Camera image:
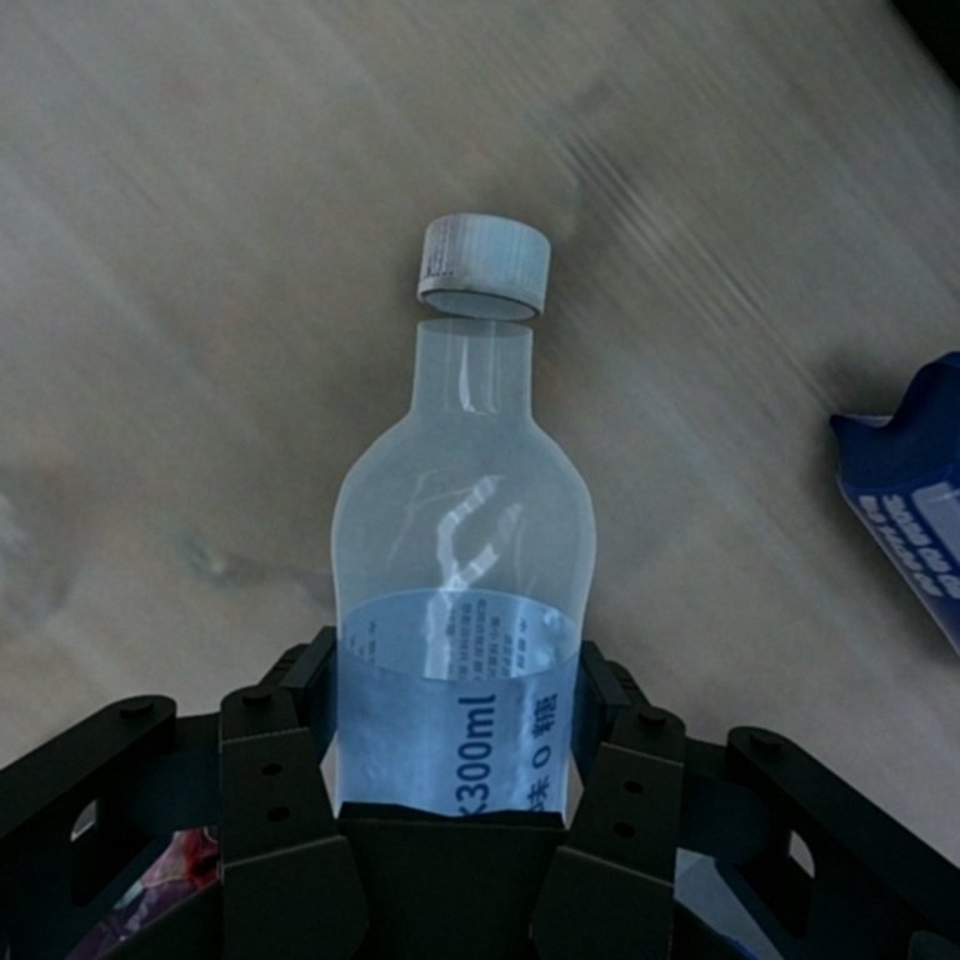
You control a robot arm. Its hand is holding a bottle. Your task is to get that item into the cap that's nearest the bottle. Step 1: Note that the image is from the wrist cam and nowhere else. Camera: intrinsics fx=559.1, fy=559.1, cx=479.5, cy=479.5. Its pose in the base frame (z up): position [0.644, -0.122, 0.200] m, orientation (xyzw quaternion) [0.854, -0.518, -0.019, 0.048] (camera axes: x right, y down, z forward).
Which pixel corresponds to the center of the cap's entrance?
(480, 307)

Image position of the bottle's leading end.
(475, 328)

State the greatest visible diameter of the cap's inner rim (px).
109

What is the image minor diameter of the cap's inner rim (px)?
23

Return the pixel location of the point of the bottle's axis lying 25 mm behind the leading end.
(469, 440)

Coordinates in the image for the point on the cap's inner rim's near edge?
(481, 294)

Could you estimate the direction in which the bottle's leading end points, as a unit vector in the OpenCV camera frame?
[0.05, -0.99, -0.11]

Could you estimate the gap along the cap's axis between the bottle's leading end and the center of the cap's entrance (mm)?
8.0

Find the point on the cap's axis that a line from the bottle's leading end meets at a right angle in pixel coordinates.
(475, 339)

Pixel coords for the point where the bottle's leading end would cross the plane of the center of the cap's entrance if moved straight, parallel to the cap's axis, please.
(480, 292)

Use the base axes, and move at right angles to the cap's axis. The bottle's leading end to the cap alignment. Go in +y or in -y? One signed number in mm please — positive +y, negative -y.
-0.3

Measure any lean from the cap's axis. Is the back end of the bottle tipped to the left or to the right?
right

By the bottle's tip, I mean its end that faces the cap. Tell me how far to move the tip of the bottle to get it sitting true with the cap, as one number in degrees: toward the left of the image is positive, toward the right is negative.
-5°

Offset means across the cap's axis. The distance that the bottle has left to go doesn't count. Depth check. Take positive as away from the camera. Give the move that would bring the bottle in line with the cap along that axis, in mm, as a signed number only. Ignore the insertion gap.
+15.5

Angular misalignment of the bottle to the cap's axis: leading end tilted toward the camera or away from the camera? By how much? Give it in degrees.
1 degree toward

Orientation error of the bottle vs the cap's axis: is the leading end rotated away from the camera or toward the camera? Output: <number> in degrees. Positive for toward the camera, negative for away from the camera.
1

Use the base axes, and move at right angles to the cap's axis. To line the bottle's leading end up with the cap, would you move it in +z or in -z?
-z

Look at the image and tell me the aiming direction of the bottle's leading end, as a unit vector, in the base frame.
[0.91, 0.42, 0.01]

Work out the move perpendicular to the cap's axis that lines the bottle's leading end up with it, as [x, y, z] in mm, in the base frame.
[0.0, -0.3, -15.5]

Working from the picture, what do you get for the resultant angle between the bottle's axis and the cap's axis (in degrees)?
5
